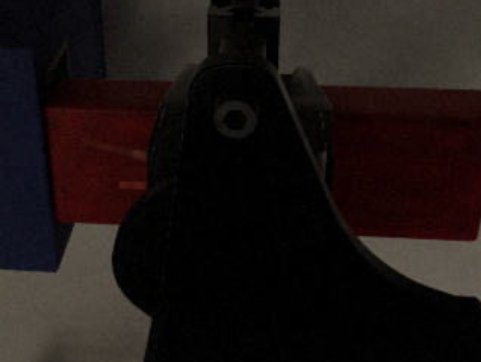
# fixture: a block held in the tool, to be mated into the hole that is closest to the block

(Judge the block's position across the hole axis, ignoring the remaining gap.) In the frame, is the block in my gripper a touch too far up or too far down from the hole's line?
down
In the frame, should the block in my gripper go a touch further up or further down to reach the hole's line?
up
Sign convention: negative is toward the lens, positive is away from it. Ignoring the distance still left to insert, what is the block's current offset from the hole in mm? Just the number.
-7.7
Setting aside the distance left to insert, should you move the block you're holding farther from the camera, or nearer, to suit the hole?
Farther
